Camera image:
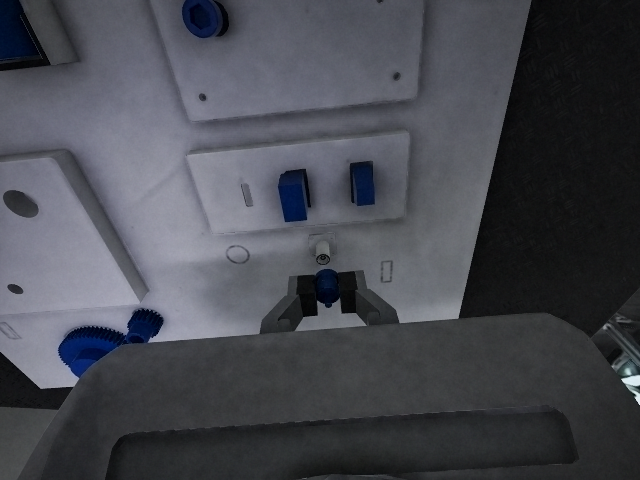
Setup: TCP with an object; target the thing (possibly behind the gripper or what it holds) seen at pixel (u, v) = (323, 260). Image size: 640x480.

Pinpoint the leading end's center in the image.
(326, 277)
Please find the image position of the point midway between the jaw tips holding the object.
(327, 280)
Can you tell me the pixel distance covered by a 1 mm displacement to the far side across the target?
1.3
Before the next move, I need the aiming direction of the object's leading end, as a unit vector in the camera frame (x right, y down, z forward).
[-0.02, -0.58, 0.81]
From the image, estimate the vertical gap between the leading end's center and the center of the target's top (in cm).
1.15
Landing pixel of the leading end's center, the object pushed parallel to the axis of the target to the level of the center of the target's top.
(326, 265)
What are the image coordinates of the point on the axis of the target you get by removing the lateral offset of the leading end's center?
(323, 272)
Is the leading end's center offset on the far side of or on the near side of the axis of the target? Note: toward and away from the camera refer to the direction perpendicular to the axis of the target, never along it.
Far side
